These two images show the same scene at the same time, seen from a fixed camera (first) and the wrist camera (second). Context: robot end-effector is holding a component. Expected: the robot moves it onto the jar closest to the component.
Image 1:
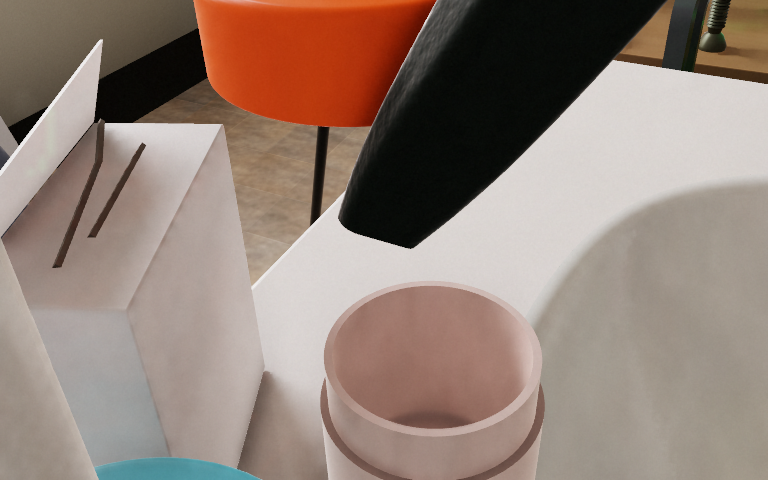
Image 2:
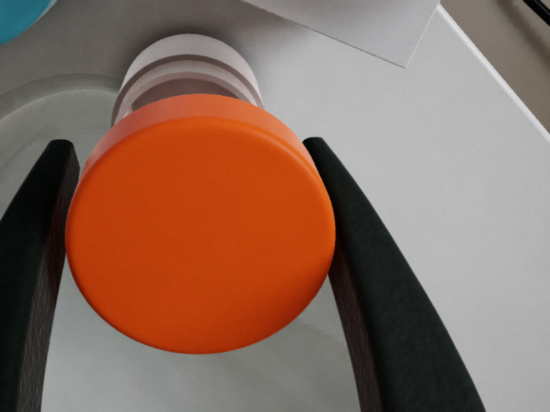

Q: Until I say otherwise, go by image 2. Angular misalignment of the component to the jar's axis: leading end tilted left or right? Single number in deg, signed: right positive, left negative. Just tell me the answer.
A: -1
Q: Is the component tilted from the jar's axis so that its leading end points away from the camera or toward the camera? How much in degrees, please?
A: 0 degrees
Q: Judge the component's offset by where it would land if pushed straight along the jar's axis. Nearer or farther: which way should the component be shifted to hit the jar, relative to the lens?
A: Farther
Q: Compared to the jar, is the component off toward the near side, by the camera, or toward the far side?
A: Toward the near side, 12 mm.
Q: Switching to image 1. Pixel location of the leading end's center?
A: (364, 56)
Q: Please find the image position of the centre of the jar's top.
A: (432, 349)
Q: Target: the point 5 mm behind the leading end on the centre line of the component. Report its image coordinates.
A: (362, 29)
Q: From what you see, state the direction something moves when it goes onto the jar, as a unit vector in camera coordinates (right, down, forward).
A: [0.03, 0.80, 0.59]
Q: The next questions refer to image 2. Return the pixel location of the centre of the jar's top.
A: (189, 146)
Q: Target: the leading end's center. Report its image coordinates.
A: (202, 211)
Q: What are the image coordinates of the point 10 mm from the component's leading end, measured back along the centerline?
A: (203, 232)
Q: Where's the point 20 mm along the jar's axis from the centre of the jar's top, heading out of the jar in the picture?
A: (188, 170)
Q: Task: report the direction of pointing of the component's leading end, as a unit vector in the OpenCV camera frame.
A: [-0.12, -0.43, 0.89]
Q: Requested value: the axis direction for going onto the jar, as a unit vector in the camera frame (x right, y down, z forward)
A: [-0.10, -0.44, 0.89]
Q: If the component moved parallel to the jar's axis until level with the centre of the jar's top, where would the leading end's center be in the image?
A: (201, 112)
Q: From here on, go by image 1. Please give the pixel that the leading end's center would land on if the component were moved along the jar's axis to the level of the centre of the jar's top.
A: (377, 349)
